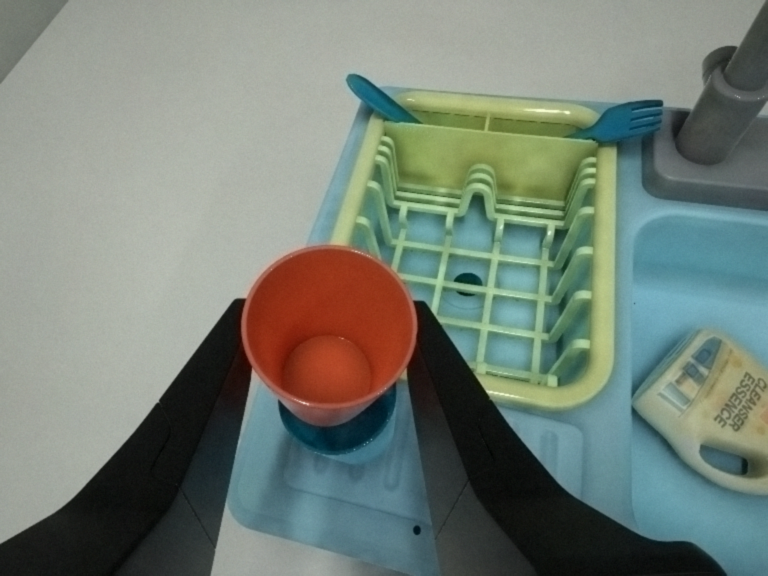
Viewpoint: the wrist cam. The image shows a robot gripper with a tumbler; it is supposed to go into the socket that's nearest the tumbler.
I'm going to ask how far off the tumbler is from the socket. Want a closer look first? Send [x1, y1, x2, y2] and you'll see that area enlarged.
[230, 270, 450, 490]
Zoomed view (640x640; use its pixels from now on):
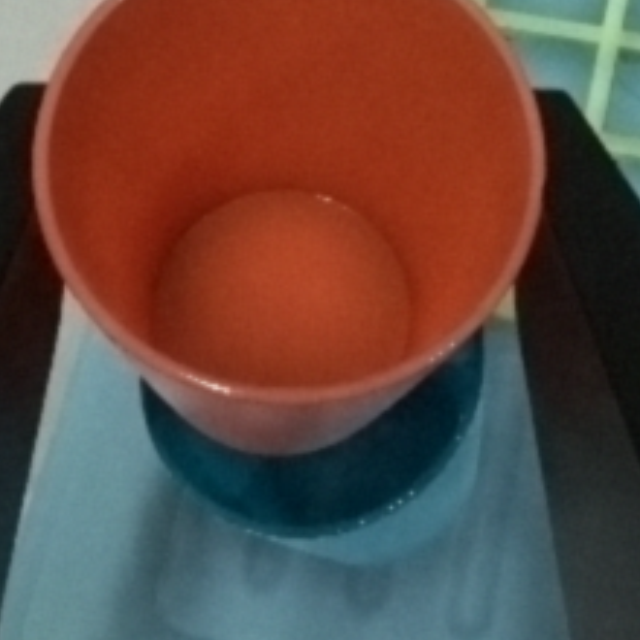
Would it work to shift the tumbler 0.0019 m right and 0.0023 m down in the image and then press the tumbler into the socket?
No. Swing the tumbler's upper end 13° left and 3° up in the image, pivoting on its lower end. Then make that move, and slide it straight in.
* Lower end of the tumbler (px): (282, 317)
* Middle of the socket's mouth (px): (310, 356)
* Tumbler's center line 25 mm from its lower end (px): (287, 251)
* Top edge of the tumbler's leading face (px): (289, 188)
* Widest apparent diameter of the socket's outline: 334 px
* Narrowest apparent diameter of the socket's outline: 309 px
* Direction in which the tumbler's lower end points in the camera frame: [-0.12, 0.42, 0.90]
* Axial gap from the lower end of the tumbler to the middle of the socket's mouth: 0.0075 m
